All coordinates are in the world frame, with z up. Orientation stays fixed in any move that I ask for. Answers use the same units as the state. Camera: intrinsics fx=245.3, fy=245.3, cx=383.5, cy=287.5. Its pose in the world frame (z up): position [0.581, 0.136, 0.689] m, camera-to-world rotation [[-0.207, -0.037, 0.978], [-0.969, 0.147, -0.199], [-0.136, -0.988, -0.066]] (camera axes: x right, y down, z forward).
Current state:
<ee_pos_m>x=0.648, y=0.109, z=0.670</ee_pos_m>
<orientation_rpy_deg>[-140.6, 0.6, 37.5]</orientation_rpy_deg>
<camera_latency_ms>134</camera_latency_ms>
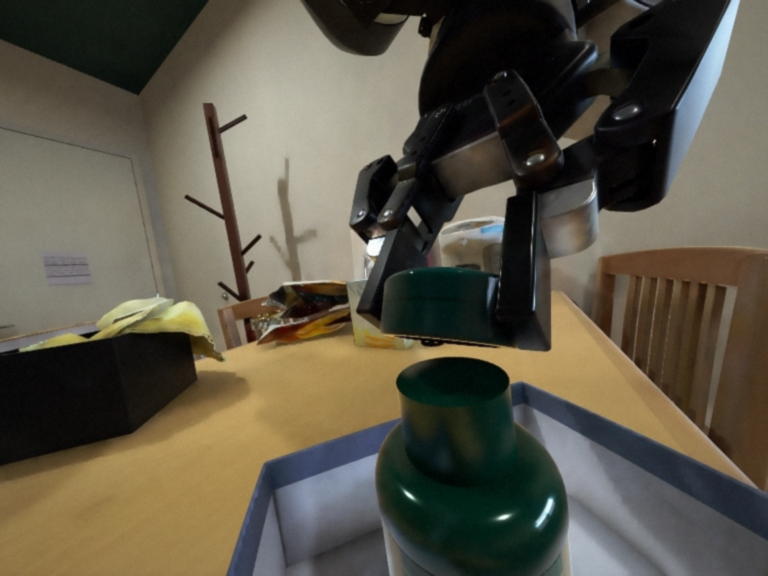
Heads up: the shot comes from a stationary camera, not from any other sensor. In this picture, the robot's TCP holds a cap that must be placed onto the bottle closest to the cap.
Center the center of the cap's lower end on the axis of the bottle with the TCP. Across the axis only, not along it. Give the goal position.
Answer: x=0.644, y=0.111, z=0.670
